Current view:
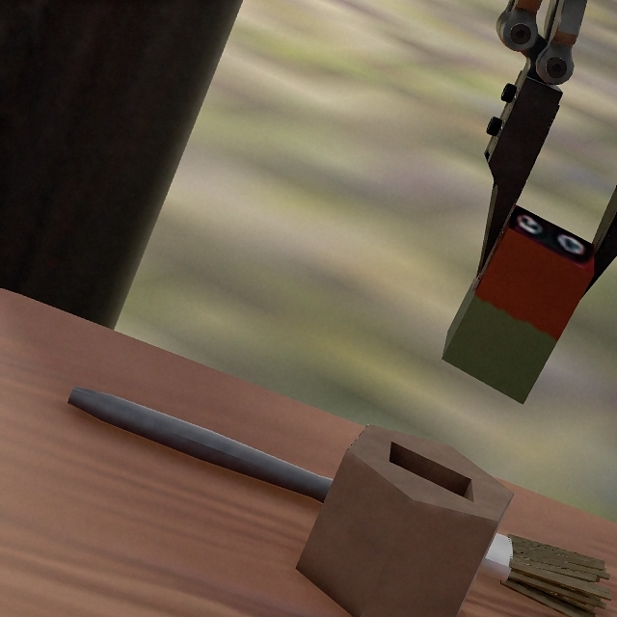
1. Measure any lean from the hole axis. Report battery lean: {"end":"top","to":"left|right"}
{"end":"top","to":"right"}
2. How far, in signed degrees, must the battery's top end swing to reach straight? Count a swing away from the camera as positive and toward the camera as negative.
+15°
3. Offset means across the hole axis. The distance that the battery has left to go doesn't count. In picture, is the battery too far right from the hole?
Yes
